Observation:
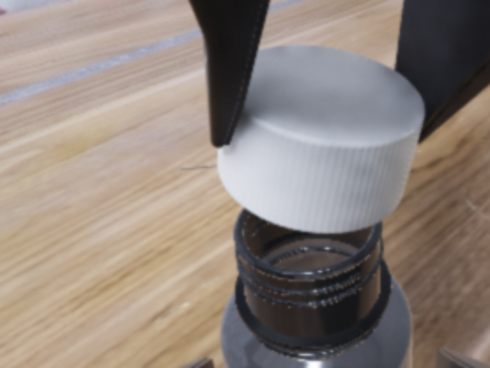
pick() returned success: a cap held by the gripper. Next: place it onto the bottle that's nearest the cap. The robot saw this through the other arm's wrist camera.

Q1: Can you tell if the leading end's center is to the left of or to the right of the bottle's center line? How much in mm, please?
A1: 1.8 mm right
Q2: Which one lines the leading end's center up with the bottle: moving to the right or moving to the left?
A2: Left
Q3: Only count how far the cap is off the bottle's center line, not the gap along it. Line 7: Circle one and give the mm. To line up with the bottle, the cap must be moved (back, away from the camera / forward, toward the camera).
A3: Back, away from the camera, 6.1 mm
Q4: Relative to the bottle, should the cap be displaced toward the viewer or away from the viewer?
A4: Away from the viewer
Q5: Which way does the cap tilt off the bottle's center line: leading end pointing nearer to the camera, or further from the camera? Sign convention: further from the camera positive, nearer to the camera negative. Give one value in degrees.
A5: 4
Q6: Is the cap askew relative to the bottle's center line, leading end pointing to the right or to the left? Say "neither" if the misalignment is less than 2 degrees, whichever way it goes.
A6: Left
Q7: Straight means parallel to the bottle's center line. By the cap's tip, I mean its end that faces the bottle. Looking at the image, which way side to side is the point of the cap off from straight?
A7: Left
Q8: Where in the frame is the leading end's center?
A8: (311, 166)
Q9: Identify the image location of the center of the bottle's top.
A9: (307, 219)
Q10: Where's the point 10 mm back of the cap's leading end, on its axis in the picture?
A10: (319, 124)
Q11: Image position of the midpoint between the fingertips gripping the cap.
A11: (311, 119)
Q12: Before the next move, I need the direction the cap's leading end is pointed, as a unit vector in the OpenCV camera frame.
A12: [-0.15, 0.89, 0.44]
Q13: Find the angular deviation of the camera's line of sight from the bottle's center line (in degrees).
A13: 52
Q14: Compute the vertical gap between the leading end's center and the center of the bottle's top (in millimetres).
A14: 17.8
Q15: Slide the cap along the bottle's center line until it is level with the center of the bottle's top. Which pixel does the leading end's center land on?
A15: (317, 237)
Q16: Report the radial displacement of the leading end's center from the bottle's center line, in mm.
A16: 6.4
